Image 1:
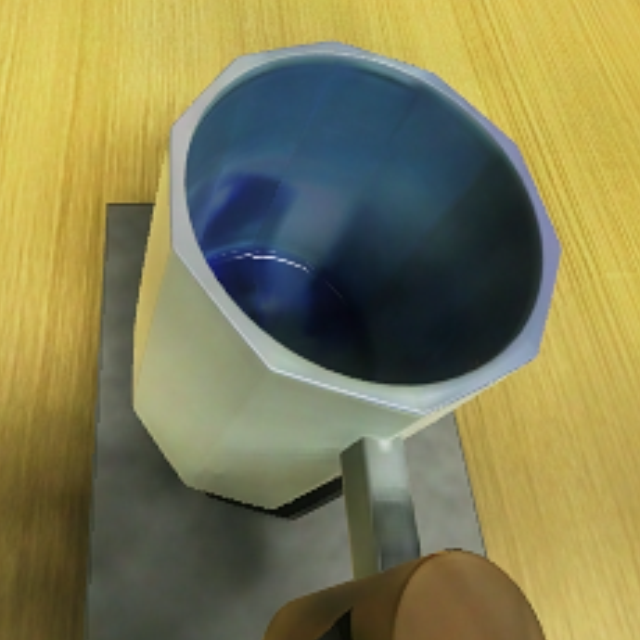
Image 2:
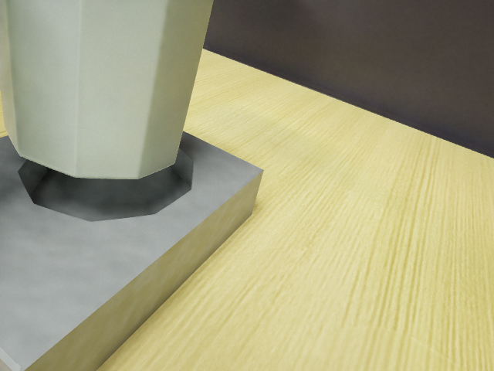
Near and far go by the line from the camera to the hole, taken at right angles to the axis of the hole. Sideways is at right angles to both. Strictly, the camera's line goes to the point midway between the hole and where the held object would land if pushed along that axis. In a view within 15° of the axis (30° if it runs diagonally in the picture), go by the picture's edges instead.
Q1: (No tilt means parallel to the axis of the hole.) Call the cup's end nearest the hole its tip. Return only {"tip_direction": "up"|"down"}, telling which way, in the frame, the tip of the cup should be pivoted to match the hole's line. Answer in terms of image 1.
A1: {"tip_direction": "up"}

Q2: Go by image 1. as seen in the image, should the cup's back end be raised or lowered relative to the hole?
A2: it should be lowered.

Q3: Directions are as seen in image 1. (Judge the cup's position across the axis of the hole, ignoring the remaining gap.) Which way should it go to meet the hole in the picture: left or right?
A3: Right

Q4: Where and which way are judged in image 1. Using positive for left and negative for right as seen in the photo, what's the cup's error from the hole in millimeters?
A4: +9.8 mm

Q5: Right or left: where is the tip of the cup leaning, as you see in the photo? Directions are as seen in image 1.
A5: left

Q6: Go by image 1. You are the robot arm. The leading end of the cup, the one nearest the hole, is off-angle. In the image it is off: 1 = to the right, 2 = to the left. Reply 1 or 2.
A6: 2
